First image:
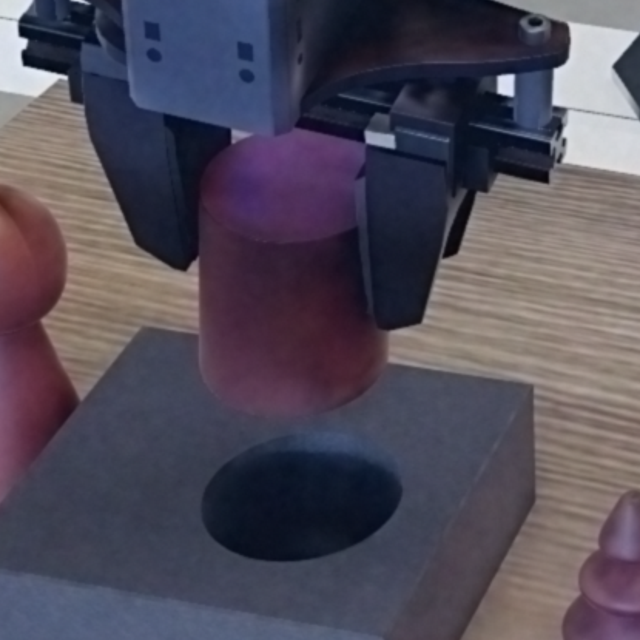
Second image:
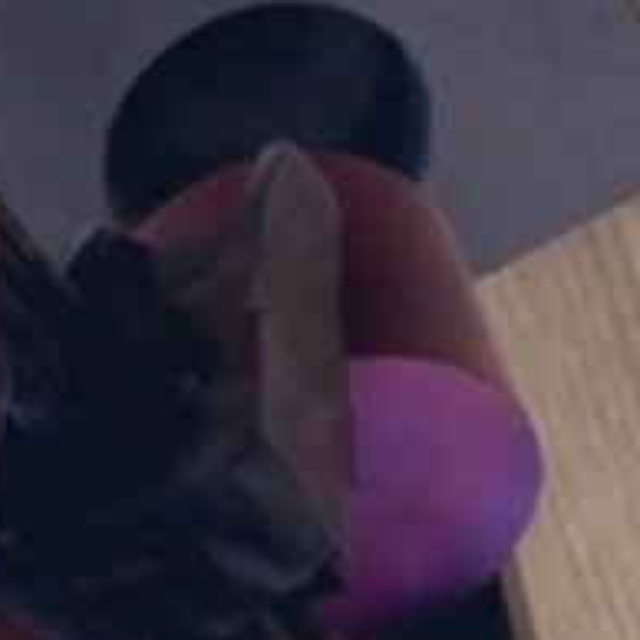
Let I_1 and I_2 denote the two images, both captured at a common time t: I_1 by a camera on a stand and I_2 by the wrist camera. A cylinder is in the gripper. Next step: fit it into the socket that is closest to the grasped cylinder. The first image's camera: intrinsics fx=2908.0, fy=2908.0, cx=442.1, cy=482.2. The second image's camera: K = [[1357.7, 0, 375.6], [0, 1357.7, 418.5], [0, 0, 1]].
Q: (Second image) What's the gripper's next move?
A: Swing the cylinder's rear end 6° nearer to the camera, pivoting on its leading end. Move the cylinder 3.6 mm to the right and 3.5 mm nearer to the camera. Then guide it straight in.
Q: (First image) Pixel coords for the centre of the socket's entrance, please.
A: (302, 494)
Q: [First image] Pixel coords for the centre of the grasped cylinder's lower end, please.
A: (294, 357)
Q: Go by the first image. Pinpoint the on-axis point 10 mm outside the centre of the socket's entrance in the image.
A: (299, 453)
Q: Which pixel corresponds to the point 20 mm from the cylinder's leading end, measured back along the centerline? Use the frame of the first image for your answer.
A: (296, 270)
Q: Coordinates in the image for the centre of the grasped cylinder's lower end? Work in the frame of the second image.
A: (278, 297)
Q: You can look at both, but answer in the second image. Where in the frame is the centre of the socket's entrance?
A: (271, 156)
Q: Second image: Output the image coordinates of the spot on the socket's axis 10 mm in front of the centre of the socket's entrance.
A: (278, 182)
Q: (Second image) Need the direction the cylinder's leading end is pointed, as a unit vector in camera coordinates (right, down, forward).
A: [-0.18, -0.58, 0.79]
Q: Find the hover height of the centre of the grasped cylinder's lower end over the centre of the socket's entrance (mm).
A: 35.4
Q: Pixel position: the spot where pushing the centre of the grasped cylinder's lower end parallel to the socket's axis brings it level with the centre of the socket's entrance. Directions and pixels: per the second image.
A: (251, 186)
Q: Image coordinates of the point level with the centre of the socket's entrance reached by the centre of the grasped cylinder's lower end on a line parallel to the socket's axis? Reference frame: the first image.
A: (306, 508)
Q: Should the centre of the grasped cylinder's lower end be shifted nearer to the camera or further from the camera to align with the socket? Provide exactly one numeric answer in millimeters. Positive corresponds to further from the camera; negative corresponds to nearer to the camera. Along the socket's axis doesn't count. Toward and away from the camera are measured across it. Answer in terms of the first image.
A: +5.0
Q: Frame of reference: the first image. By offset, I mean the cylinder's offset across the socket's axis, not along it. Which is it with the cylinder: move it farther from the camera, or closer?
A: Move it farther from the camera, 5.0 mm.
